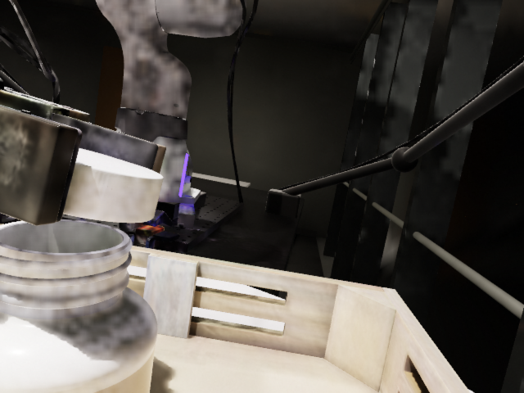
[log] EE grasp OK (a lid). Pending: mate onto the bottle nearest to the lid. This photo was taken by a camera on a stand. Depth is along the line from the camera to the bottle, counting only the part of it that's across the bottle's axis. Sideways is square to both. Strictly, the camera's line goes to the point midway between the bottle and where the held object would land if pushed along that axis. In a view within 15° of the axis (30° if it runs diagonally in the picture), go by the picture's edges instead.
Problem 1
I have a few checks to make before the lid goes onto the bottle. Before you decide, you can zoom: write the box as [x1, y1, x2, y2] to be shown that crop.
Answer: [0, 100, 250, 350]
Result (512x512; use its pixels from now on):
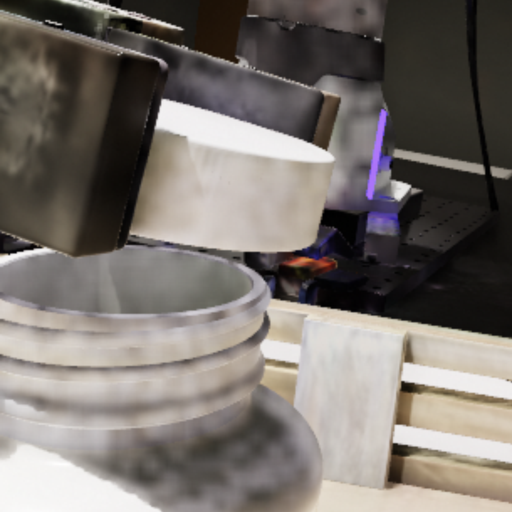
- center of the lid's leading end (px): (161, 204)
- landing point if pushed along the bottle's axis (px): (154, 282)
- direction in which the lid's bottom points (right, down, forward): [-0.28, 0.96, 0.08]
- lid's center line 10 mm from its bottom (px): (180, 129)
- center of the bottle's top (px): (132, 277)
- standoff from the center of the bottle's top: 10.6 mm

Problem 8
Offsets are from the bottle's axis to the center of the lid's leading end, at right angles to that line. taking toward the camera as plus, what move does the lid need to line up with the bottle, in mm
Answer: -2.3 mm

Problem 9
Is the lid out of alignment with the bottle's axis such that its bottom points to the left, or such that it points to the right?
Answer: left

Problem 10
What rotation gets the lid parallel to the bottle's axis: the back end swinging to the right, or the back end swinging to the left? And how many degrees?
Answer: 8° left
